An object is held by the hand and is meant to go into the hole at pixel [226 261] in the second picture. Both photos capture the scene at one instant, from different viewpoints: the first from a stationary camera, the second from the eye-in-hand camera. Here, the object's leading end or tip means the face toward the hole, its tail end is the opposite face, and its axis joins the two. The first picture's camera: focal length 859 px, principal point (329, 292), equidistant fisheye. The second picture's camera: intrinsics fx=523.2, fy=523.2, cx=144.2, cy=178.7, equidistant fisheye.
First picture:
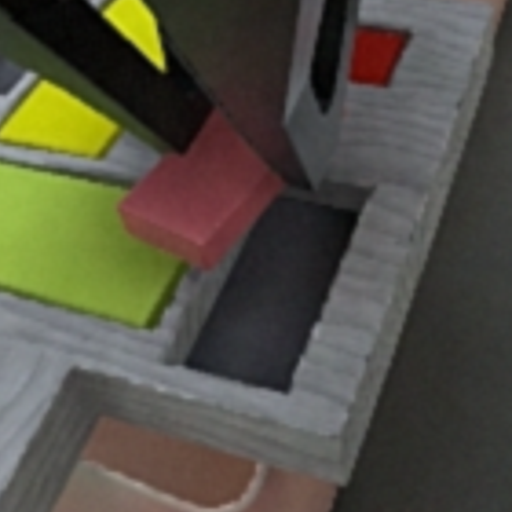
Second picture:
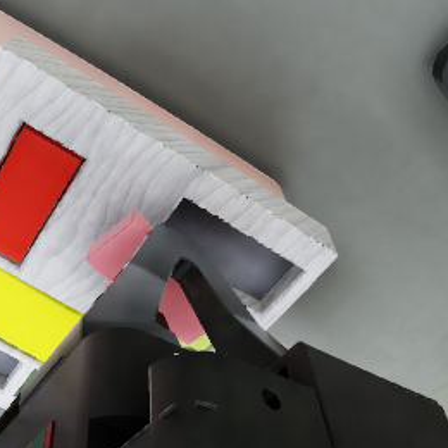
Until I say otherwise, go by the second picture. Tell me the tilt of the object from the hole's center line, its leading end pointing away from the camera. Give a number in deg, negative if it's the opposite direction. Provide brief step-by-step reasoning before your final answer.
If it were straight, the object would be seen about 36° from end-on
It's seen about 36° from end-on
Its tail end leans 36 - 36 = 0°
Answer: 0

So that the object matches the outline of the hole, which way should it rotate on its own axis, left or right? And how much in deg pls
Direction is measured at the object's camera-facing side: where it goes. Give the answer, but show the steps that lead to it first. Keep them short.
Across its leading end, its midline runs from (110, 227) to (210, 315)
Matched to the hole, that would run from (100, 239) to (222, 306)
So it's rolled about 14° right
Answer: 14° left
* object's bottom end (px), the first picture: (240, 172)
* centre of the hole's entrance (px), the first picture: (273, 266)
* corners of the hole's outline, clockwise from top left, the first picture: (262, 163), (374, 183), (287, 393), (158, 360)
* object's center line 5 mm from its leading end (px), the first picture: (236, 152)
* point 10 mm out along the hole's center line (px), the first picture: (265, 226)
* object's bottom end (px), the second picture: (163, 274)
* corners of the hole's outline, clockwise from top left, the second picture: (183, 196), (306, 270), (262, 317), (141, 250)
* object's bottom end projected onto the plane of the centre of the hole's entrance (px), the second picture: (164, 264)
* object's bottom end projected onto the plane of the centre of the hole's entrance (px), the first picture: (245, 193)

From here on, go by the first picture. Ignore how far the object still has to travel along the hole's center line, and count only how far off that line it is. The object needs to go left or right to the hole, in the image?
Right

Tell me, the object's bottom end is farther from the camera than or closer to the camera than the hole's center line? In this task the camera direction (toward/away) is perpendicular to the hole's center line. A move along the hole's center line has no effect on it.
farther

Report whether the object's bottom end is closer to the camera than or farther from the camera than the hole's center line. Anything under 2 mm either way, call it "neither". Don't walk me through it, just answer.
farther

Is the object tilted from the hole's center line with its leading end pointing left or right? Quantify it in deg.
1° right
